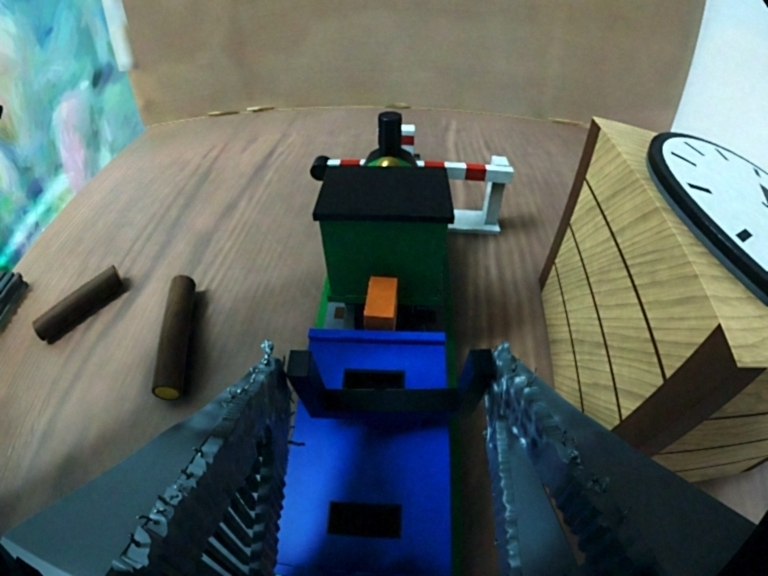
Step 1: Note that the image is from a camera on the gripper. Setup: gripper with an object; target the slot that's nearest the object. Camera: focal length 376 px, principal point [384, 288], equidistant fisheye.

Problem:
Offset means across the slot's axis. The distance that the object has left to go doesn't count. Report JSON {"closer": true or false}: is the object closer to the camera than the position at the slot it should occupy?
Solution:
{"closer": true}
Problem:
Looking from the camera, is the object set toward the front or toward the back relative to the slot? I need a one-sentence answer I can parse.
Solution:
It is set toward the front.
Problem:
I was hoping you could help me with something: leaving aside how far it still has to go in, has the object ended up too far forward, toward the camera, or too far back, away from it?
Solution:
forward
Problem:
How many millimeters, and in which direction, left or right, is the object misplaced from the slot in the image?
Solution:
6 mm, right
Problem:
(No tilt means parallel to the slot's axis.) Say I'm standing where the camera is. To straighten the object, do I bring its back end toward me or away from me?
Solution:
Away
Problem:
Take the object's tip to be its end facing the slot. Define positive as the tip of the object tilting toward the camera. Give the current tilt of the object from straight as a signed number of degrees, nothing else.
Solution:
-4
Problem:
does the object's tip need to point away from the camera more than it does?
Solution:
no
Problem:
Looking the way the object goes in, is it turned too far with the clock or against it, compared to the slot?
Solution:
Against it
